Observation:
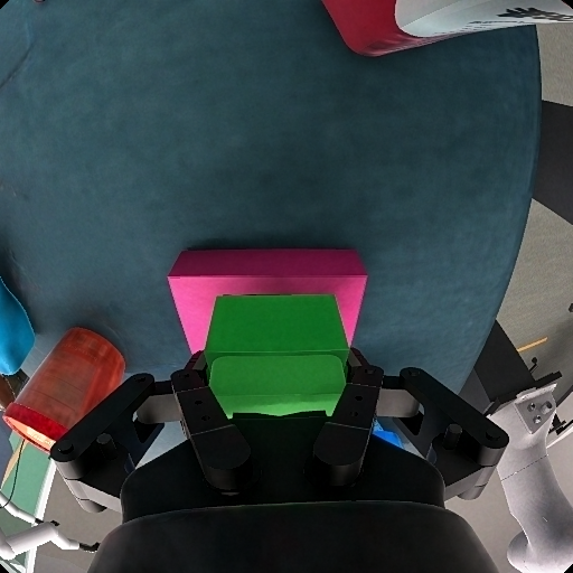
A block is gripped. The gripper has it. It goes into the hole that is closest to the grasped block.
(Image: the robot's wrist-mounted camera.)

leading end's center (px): (276, 335)
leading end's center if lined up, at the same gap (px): (276, 358)

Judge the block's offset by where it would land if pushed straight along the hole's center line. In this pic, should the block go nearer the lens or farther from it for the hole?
Farther
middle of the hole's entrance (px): (276, 331)
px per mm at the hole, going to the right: 1.4
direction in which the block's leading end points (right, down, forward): [-0.04, -0.61, 0.79]

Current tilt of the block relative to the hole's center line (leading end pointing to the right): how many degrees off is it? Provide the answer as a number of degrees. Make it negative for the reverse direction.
-1.0

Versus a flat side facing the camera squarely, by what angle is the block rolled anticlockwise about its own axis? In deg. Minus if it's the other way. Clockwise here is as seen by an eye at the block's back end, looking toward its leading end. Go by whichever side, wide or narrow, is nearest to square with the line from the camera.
-0.3
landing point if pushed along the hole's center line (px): (276, 308)
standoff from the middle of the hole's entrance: 24.0 mm
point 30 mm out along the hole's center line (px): (276, 365)
